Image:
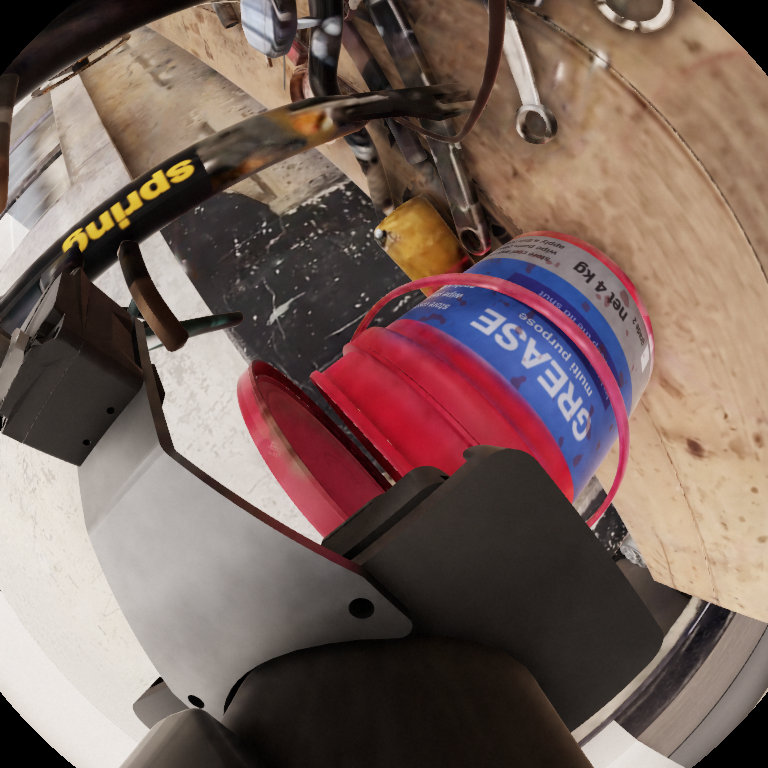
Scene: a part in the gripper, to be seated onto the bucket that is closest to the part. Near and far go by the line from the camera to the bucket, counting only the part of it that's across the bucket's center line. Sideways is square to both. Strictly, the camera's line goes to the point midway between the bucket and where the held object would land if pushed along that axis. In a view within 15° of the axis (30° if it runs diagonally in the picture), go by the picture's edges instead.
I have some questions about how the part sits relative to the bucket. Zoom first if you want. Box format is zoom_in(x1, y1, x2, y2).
zoom_in(210, 270, 640, 700)
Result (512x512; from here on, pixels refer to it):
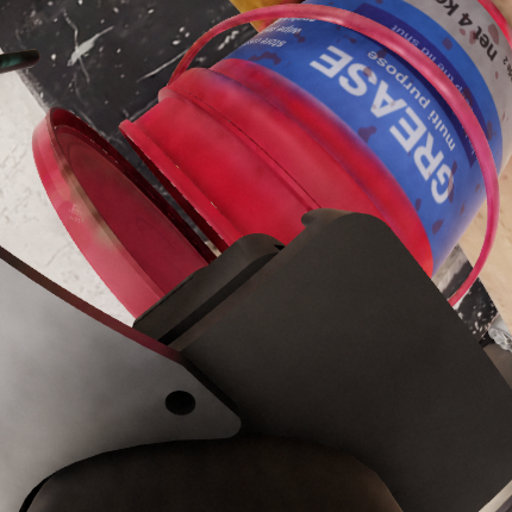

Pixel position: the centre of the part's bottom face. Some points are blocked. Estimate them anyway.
(183, 245)

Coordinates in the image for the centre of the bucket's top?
(232, 260)

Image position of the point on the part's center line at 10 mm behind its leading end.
(170, 256)

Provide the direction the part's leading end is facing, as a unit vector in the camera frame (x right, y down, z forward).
[0.75, -0.66, 0.08]

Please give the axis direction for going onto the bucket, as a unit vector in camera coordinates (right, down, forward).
[0.75, -0.64, 0.18]

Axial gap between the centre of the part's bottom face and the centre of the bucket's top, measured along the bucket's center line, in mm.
15.2 mm

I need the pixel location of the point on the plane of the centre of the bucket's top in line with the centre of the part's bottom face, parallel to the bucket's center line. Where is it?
(203, 228)

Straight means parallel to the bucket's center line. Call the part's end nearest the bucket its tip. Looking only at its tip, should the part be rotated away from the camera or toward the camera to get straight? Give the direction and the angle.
Away from the camera, 5.8°
